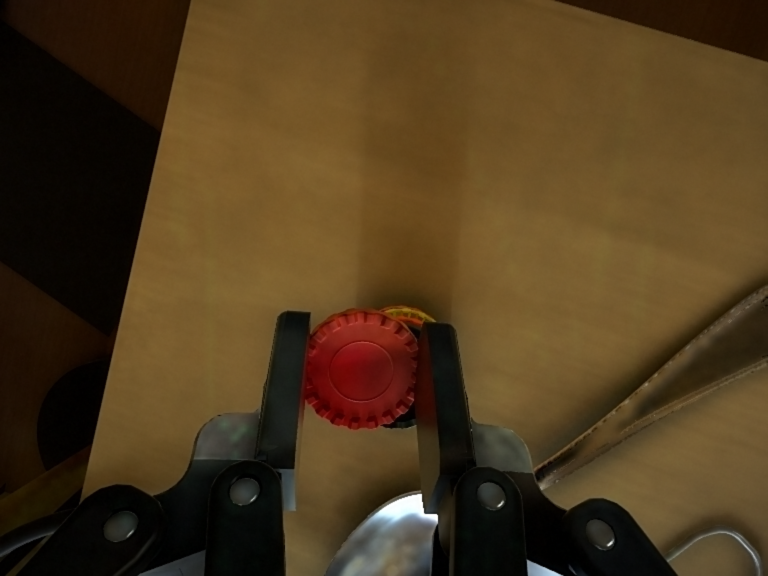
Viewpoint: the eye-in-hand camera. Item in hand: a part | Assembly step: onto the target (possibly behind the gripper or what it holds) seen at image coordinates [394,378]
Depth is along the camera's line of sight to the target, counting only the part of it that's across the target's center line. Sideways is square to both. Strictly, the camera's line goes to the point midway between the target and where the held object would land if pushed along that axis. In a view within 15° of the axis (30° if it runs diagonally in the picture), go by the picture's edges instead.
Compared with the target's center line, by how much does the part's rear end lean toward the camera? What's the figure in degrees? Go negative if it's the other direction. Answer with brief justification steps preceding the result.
Leading end at (361, 365)
10 mm back along its center line: (362, 381)
If it were straight, that would be at (354, 378)
The difference has a component of 0.3 px away from the camera
At about 3.91 px/mm, that's 0.3 / 3.91 = 0.1 mm
Its rear end leans asin(0.1 / 10) = 1° that way, so its leading end points toward the camera
Answer: -1
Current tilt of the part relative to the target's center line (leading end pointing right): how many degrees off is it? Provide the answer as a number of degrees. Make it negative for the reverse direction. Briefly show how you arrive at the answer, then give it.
Leading end at (361, 365)
10 mm back along its center line: (362, 381)
If it were straight, that would be at (354, 378)
The difference has a component of 8.8 px right
At about 4.13 px/mm, that's 8.8 / 4.13 = 2.1 mm
Its rear end leans asin(2.1 / 10) = 12° that way, so its leading end points left
Answer: -12
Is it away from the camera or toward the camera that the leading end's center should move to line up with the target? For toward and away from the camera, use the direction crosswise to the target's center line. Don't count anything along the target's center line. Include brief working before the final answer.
Leading end at (361, 365), target at (394, 378)
Gap along the axis ≈ 14.7 mm
Pushed straight on, it lands at (369, 350)
Its miss has a component of 16.0 px toward the camera
Scale that way ≈ 3.3 px/mm
Offset = 16.0 / 3.3 = 4.8 mm
Answer: away
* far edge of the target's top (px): (375, 425)
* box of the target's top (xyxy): [341, 324, 450, 430]
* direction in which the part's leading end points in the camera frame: [-0.08, -0.24, 0.97]
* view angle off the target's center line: 20°
